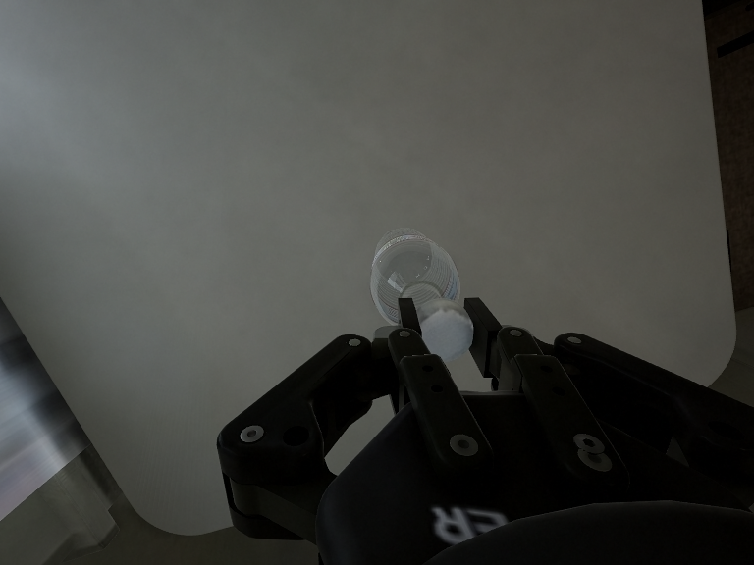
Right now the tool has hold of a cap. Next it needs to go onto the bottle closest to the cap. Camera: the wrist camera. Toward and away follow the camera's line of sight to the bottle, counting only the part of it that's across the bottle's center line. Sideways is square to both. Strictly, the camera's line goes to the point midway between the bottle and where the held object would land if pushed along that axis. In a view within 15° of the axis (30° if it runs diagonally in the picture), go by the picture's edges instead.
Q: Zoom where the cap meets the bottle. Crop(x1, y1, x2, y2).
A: crop(380, 260, 490, 370)
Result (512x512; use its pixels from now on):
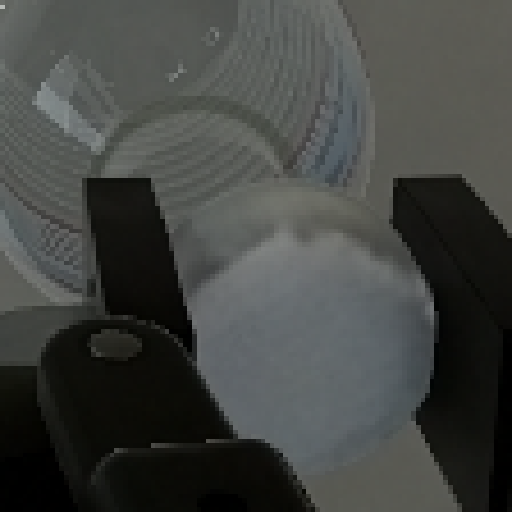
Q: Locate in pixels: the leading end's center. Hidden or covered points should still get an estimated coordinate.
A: [278, 306]
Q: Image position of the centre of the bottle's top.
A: [203, 229]
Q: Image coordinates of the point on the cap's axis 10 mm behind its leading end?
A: [298, 349]
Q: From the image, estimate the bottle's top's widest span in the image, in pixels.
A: 192 px
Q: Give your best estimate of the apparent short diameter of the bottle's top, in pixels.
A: 178 px
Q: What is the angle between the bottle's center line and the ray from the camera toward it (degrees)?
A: 19.5 degrees
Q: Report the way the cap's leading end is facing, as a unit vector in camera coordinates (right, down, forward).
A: [-0.01, -0.30, 0.95]
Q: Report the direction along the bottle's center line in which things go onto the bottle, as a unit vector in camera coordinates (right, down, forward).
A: [0.01, -0.24, 0.97]
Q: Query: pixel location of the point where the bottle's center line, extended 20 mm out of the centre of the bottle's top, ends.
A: [225, 288]
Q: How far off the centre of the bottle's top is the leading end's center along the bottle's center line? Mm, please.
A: 24.0 mm
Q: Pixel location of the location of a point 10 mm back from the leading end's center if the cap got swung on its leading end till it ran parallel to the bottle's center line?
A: [295, 343]
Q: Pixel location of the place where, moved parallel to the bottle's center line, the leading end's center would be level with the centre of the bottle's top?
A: [244, 232]
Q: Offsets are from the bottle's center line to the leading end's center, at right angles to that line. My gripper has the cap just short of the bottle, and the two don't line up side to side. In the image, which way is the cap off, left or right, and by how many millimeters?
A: Right, 4.4 mm
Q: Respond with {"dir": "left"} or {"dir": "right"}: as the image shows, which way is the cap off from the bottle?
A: {"dir": "right"}
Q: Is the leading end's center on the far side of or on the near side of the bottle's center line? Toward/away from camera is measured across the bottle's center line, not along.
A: far side
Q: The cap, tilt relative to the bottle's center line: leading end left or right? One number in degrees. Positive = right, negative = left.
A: 0.0
